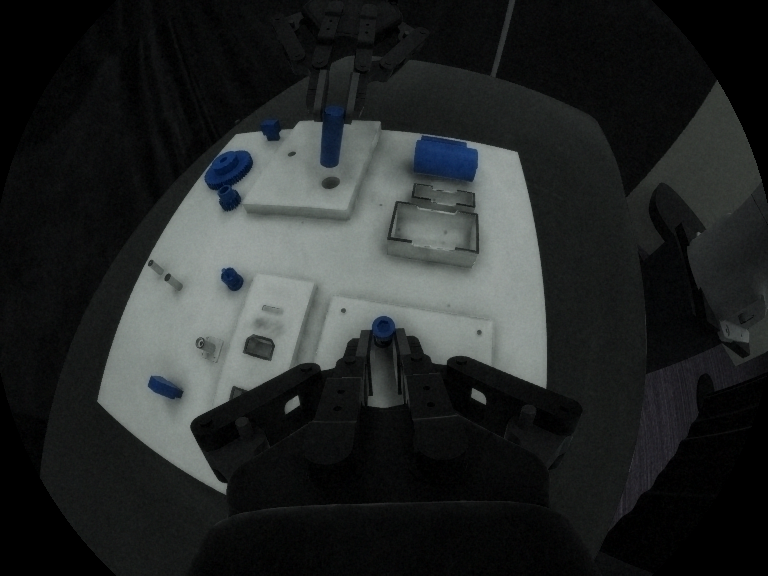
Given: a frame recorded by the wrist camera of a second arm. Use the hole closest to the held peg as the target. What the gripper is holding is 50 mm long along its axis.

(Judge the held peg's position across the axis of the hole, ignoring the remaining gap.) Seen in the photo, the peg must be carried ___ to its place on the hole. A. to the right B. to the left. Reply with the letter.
B

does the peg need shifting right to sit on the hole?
no

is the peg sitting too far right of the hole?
yes

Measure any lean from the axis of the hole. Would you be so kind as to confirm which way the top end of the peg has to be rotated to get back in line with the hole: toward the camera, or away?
Away

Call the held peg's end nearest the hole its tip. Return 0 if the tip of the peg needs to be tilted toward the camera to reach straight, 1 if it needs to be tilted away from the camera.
0

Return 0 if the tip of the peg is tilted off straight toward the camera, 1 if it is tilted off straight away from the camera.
1

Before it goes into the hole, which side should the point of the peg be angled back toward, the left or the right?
It should be angled back toward the right.
